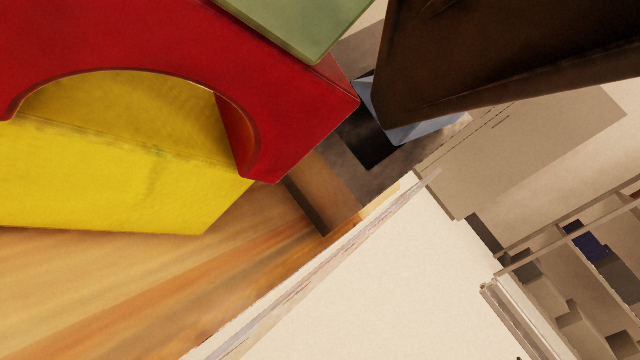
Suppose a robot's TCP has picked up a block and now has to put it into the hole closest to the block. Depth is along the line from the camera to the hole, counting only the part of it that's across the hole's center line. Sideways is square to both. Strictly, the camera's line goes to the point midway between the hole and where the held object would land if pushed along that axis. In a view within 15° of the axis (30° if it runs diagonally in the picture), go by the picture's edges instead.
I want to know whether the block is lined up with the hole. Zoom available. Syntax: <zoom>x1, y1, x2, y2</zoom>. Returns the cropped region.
<zoom>230, 0, 490, 260</zoom>
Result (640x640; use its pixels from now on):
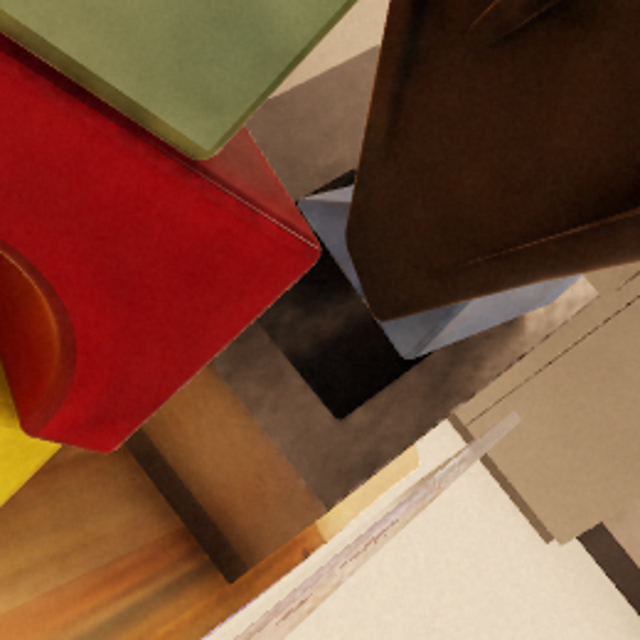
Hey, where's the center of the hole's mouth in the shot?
x=347, y=286
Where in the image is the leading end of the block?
x=423, y=257
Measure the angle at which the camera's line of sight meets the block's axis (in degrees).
50°
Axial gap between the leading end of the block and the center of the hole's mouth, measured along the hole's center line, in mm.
3 mm
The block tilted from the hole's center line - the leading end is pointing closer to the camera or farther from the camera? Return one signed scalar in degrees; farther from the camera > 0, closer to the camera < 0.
-8
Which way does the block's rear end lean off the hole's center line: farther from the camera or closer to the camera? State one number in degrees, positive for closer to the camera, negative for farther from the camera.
-8
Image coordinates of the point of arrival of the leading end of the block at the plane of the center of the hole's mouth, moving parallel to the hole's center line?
x=414, y=268
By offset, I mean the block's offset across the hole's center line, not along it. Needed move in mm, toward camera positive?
10 mm
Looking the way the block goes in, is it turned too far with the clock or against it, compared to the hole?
With it
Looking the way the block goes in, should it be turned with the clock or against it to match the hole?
Against it
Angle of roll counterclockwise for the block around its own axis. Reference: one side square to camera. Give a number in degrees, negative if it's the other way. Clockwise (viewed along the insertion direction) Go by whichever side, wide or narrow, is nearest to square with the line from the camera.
-24
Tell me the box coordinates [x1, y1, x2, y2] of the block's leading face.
[293, 166, 547, 366]
